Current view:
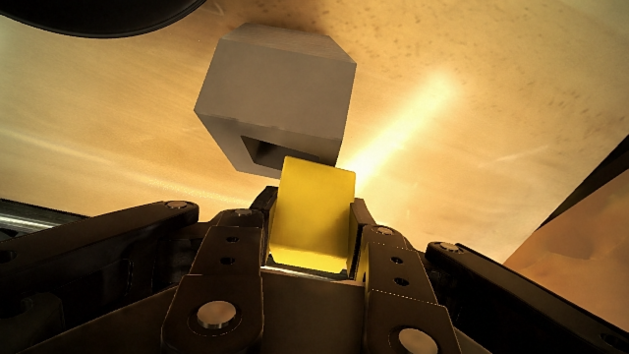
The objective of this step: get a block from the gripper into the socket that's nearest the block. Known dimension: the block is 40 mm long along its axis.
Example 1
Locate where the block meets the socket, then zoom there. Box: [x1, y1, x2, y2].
[170, 54, 470, 354]
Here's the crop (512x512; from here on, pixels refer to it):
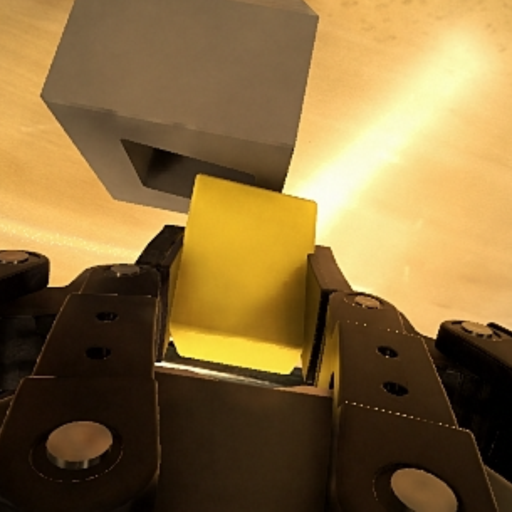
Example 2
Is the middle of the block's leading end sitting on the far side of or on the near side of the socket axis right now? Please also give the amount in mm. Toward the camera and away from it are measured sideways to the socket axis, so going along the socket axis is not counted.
2.9 mm to the far side
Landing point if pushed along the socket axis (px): (258, 199)
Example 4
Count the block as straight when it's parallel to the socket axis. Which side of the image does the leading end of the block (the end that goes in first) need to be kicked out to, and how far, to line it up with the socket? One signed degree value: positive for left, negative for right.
-3°
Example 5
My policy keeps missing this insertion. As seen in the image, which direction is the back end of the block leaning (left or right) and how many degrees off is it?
Right, 3 degrees
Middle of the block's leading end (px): (255, 214)
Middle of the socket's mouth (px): (193, 181)
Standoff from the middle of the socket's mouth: 4.6 mm
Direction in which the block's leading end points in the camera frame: [0.13, -0.88, 0.45]
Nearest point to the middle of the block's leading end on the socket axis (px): (190, 196)
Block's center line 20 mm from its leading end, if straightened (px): (241, 282)
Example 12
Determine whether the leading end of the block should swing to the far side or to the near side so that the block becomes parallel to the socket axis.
Near side
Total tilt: 10°
